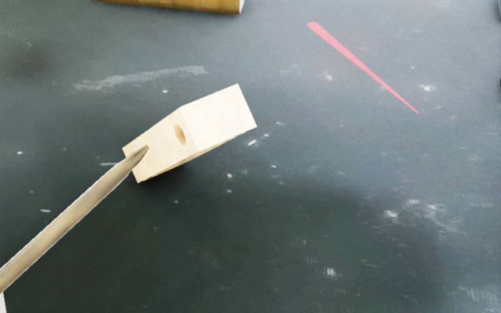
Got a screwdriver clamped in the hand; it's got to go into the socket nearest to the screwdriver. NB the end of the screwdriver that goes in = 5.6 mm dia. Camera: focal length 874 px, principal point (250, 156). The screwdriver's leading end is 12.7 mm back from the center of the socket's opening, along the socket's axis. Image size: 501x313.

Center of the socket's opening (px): (180, 135)
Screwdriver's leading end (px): (148, 146)
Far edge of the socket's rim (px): (176, 136)
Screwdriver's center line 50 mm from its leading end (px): (41, 243)
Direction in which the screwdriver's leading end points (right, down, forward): [0.67, -0.65, 0.36]
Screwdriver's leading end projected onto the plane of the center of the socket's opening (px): (179, 133)
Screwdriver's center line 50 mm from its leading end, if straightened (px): (14, 202)
